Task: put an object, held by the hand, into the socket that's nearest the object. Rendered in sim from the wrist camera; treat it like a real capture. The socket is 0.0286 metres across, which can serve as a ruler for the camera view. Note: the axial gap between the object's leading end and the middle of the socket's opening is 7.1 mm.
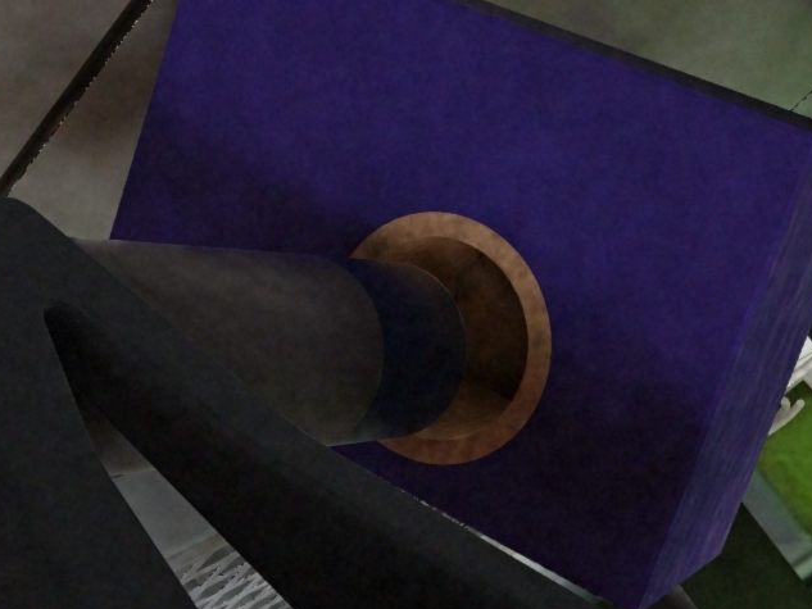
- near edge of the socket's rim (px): [526, 320]
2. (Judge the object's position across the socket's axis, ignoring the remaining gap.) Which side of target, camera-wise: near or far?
Far.
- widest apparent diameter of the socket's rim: 205 px
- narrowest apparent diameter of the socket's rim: 180 px
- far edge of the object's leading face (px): [318, 363]
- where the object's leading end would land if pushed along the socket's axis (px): [415, 344]
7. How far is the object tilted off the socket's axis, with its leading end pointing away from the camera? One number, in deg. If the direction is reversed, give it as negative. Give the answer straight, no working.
0
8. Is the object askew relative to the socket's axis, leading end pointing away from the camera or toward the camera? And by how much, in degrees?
0°
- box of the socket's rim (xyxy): [346, 236, 528, 439]
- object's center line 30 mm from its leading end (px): [263, 352]
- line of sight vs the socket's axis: 28°
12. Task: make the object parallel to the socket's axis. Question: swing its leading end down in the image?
no
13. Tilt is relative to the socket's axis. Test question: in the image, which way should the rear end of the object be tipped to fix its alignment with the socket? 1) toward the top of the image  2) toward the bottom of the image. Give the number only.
2
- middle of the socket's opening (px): [434, 338]
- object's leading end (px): [391, 349]
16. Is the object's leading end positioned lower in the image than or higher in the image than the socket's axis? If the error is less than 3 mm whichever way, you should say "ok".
ok
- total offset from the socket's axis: 3 mm
